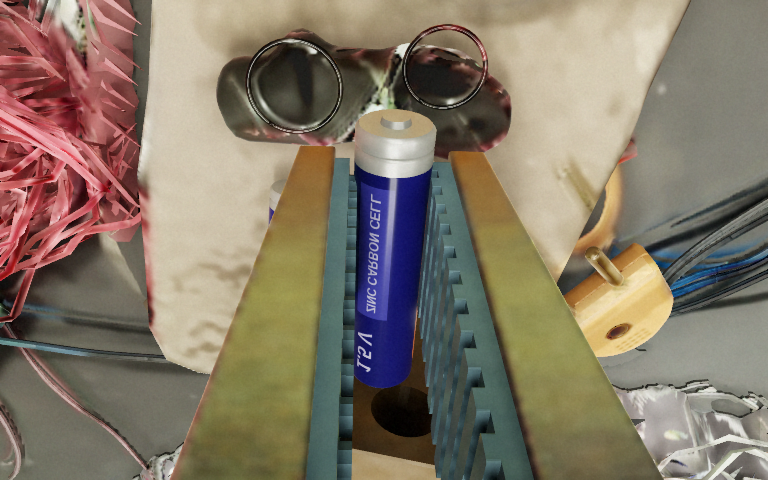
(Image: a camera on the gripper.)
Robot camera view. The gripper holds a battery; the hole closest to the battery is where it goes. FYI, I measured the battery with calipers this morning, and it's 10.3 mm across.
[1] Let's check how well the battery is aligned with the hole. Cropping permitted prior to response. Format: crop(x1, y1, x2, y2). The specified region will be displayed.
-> crop(180, 60, 600, 480)
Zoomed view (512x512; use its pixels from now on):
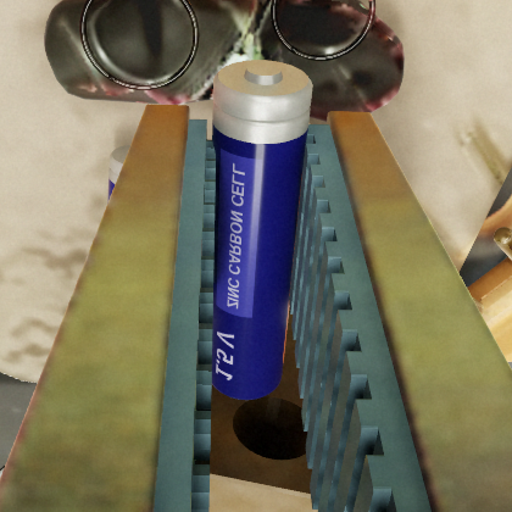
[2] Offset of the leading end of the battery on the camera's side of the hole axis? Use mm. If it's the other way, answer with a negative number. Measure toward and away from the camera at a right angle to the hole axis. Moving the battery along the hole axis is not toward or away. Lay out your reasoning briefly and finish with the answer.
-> Leading end at (244, 373), hole at (274, 426)
Gap along the axis ≈ 11.0 mm
Pushed straight in, it lands at (234, 432)
Its miss has a component of 14.1 px towards the camera
Scale that way ≈ 4.94 px/mm
Offset = 14.1 / 4.94 = 2.9 mm
Answer: 2.9
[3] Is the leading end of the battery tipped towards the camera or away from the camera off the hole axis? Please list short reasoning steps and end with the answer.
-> If it were straight, the battery would be seen about 50° from end-on
It's seen about 43° from end-on
Its back end leans 50 - 43 = 7° towards the camera, so its leading end points away from the camera
Answer: away
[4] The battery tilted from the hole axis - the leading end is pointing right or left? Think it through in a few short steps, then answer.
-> Leading end at (244, 373)
30 mm back along its center line: (256, 188)
If it were straight, that would be at (280, 177)
The difference has a component of 20.1 px left
At about 8.62 px/mm, that's 20.1 / 8.62 = 2.3 mm
Its back end leans asin(2.3 / 30) = 4° that way, so its leading end points right
Answer: right
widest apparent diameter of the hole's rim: 85 px
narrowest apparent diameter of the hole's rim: 60 px
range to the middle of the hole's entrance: 10.9 cm
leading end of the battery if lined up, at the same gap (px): (287, 369)
